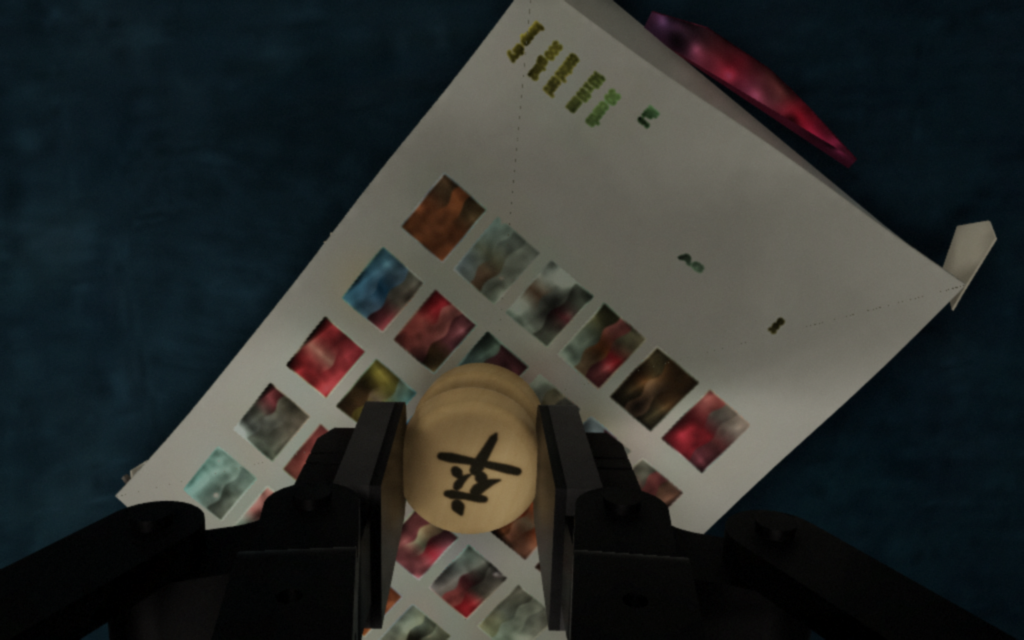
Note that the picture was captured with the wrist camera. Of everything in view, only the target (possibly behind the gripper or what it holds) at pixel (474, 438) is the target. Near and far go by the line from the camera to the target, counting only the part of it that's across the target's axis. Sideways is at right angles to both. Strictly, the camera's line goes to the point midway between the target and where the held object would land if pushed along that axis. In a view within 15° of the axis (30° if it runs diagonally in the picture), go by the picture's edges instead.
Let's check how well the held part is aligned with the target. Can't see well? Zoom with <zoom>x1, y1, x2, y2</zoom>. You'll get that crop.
<zoom>340, 290, 580, 530</zoom>
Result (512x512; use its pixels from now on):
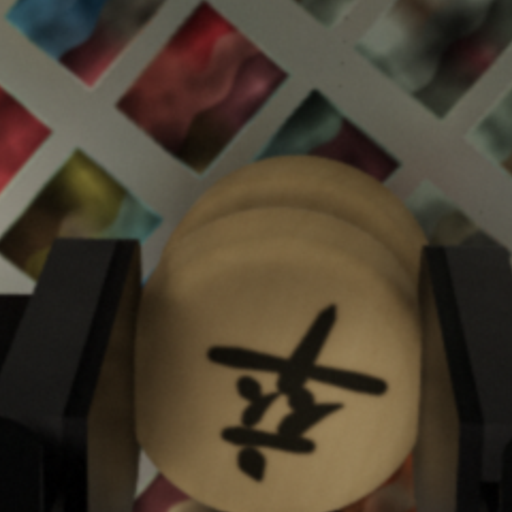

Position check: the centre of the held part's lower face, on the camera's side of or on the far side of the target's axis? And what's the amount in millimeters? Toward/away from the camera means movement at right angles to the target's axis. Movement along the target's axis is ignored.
camera's side, 0.4 mm

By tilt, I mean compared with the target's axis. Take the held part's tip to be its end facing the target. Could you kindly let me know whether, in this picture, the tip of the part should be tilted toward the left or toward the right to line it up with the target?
The tip should be tilted toward the right.
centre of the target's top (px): (287, 316)
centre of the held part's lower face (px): (279, 337)
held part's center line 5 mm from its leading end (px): (278, 364)
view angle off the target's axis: 22.8°
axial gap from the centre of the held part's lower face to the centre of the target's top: 5.9 mm
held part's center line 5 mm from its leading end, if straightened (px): (268, 359)
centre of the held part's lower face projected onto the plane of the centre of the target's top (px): (291, 314)
